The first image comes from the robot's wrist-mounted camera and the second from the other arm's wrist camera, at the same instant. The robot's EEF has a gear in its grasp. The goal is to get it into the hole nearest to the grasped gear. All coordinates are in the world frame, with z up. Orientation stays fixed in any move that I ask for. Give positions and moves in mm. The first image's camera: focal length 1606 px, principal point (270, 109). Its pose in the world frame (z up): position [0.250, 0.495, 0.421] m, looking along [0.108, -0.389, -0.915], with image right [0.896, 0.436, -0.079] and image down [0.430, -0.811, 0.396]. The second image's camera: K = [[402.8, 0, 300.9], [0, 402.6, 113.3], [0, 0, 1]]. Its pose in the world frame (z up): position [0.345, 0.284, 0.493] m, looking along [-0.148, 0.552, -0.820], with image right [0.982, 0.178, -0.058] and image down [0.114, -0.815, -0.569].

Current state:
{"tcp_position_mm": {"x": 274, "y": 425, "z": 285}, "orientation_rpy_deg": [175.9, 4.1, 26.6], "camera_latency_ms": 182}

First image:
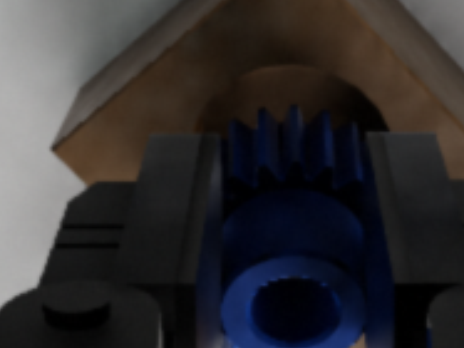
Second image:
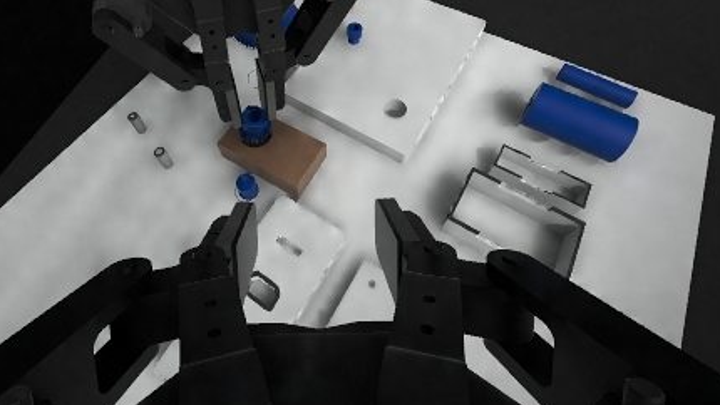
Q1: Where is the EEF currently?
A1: {"x": 274, "y": 425, "z": 285}
